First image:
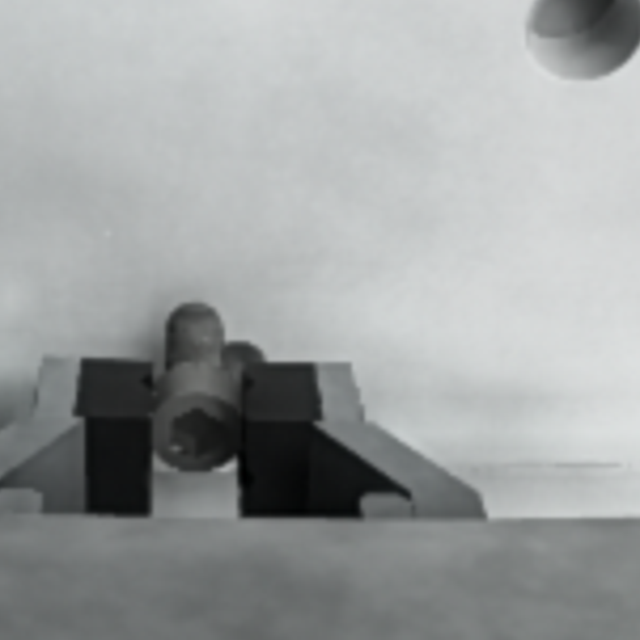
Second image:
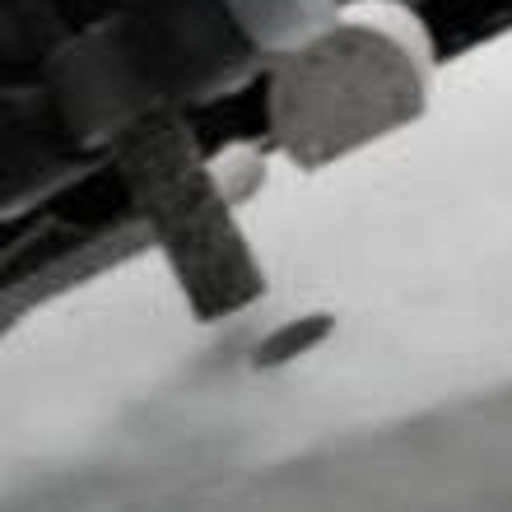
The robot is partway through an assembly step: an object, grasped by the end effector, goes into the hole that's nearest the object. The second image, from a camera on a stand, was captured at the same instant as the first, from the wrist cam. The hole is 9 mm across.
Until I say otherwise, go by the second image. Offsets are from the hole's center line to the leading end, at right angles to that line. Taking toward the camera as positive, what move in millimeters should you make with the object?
11.1 mm

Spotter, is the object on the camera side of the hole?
No

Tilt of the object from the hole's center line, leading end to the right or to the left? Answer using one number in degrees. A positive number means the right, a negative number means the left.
-2.1

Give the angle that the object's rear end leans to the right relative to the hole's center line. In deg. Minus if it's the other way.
2.1

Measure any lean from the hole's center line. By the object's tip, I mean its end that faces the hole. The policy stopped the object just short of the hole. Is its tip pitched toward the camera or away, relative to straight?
Its tip is pitched toward the camera.

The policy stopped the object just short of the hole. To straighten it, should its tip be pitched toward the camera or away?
Its tip should be pitched away from the camera.
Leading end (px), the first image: (194, 326)
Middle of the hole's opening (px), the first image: (236, 365)
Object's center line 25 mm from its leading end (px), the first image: (196, 420)
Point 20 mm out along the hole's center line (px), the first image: (243, 456)
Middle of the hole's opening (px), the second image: (286, 341)
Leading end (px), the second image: (234, 306)
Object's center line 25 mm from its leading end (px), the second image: (116, 73)
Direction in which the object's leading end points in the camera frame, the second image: [0.46, 0.88, 0.12]
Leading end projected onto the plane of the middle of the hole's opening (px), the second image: (245, 326)
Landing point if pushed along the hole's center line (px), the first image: (194, 316)
